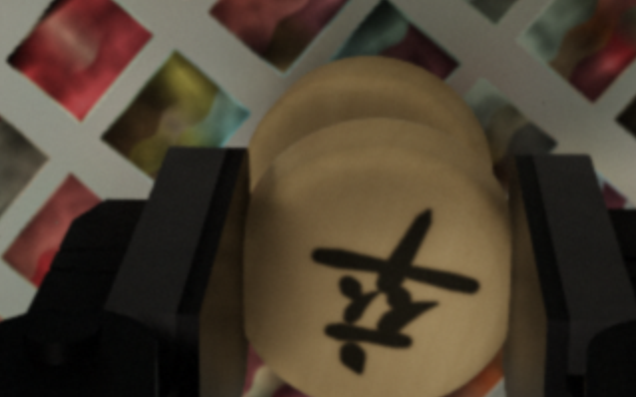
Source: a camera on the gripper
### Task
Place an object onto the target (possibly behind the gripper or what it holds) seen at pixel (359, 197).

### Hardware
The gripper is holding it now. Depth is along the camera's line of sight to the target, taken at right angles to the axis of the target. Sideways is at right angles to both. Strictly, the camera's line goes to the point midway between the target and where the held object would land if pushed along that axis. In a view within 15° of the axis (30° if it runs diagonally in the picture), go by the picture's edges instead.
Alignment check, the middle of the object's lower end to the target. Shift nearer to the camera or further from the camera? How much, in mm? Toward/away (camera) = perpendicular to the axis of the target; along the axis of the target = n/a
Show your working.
Leading end at x=378, y=240, target at x=359, y=197
Gap along the axis ≈ 15.9 mm
Pushed straight on, it lands at x=407, y=183
Its miss has a component of 35.9 px nearer to the camera
Scale that way ≈ 9.24 px/mm
Offset = 35.9 / 9.24 = 3.9 mm
Final answer: Further, 3.9 mm
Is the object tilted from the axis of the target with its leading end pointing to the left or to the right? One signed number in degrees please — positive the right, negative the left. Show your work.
Leading end at x=378, y=240
10 mm back along its center line: x=377, y=291
If it were straight, that would be at x=357, y=281
The difference has a component of 21.8 px to the right
At about 11.52 px/mm, that's 21.8 / 11.52 = 1.9 mm
Its rear end leans asin(1.9 / 10) = 11° that way, so its leading end points to the left
Final answer: -11
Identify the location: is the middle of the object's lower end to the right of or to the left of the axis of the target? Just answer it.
Right
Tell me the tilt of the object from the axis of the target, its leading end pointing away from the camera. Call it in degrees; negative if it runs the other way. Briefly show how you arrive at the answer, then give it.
Leading end at x=378, y=240
10 mm back along its center line: x=377, y=291
If it were straight, that would be at x=357, y=281
The difference has a component of 0.1 px nearer to the camera
At about 10.6 px/mm, that's 0.1 / 10.6 = 0.0 mm
Its rear end leans asin(0.0 / 10) = 0° that way
Final answer: 0
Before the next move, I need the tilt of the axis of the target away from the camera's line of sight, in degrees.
23°
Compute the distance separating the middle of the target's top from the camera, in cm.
18.3 cm
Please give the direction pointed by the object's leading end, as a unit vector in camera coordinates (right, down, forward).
[-0.03, -0.31, 0.95]
